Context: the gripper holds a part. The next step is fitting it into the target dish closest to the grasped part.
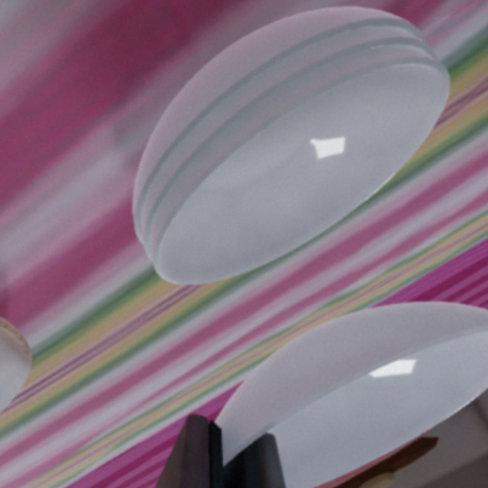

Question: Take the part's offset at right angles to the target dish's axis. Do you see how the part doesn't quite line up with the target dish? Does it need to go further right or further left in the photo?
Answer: It needs to go further right.
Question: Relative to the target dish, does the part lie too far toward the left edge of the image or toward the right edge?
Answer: It lies too far toward the left edge.
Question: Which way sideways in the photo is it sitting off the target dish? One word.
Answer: left
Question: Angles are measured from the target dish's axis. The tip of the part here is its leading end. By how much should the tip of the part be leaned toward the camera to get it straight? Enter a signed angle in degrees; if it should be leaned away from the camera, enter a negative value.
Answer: 13°
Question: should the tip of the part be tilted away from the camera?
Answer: no
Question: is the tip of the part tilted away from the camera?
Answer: yes
